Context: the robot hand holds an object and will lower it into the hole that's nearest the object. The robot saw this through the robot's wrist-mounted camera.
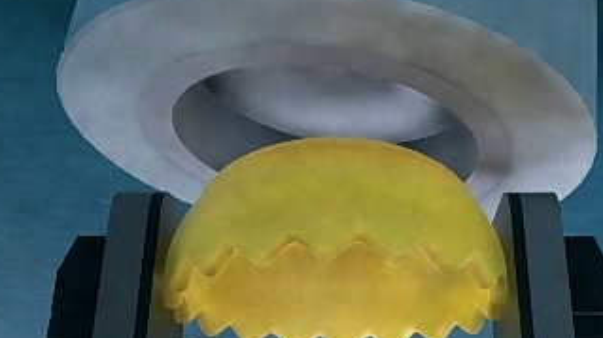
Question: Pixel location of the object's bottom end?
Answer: [338, 176]

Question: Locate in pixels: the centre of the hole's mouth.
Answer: [325, 146]

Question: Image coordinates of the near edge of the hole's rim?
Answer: [335, 67]

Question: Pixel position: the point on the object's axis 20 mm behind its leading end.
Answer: [336, 309]

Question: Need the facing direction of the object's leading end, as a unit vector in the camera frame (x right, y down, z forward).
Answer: [0.00, -0.91, 0.42]

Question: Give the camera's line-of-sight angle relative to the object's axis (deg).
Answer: 66°

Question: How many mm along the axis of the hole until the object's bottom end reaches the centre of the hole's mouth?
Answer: 6 mm

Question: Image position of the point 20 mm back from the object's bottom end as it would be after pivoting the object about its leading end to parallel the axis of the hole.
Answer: [320, 308]

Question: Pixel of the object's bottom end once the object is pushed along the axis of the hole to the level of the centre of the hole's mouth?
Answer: [343, 141]

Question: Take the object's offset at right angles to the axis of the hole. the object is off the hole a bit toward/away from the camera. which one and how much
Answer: toward, 3 mm

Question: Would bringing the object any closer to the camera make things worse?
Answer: Yes

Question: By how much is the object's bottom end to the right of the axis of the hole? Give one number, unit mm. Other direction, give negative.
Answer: +3

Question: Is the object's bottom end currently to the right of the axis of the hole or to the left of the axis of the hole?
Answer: Right

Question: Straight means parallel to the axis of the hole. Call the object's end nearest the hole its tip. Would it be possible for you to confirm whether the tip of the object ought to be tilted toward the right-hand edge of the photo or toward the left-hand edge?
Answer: It ought to be tilted toward the right-hand edge.
